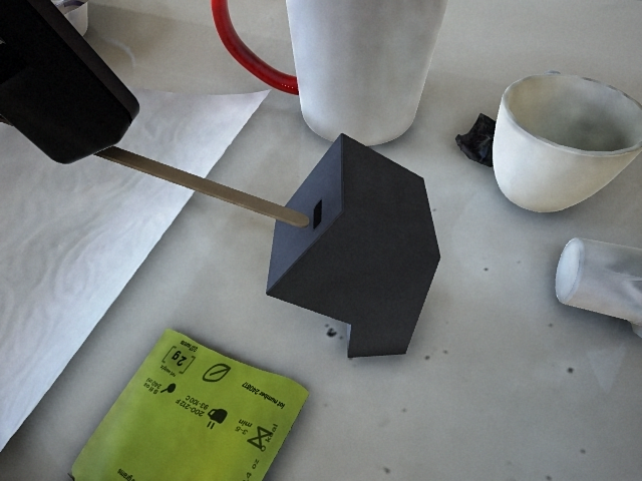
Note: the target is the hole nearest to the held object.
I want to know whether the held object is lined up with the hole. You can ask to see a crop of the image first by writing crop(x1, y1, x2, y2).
crop(210, 140, 370, 300)
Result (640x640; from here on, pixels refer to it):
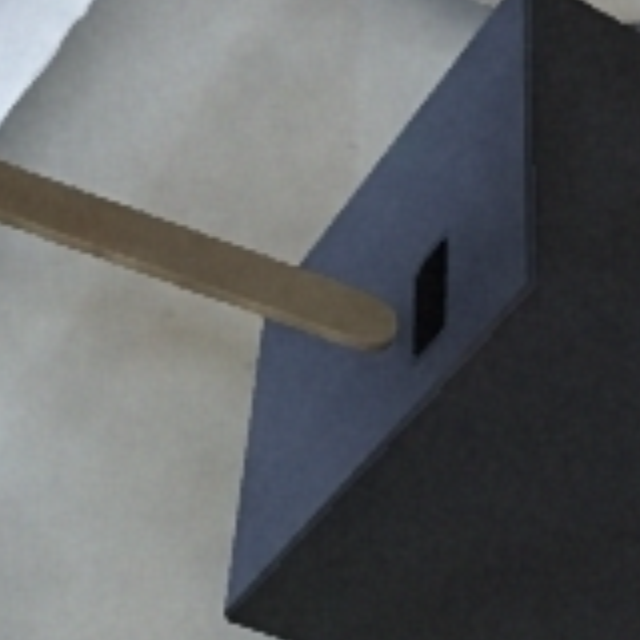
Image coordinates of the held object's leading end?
(394, 331)
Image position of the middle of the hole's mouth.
(429, 298)
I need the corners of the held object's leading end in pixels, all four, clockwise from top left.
(399, 303), (394, 348), (388, 360), (393, 315)
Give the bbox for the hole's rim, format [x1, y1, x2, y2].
[413, 240, 447, 355]
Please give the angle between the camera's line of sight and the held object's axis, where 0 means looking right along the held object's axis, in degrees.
80°
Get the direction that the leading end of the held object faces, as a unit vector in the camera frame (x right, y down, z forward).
[0.92, 0.32, 0.22]
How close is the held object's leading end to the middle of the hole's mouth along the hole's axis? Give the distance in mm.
1.2 mm
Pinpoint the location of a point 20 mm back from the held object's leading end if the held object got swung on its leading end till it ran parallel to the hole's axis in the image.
(135, 216)
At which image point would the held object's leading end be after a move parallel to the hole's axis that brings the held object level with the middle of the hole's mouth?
(408, 338)
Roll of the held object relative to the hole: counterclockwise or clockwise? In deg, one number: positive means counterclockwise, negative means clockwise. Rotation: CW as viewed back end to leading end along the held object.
8
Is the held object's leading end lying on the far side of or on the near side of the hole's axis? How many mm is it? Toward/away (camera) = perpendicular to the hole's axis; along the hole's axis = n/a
Far side, 0.6 mm
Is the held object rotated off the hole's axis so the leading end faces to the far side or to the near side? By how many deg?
Near side, 9°
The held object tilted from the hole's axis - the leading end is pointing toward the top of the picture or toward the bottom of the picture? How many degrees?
Up, 4°
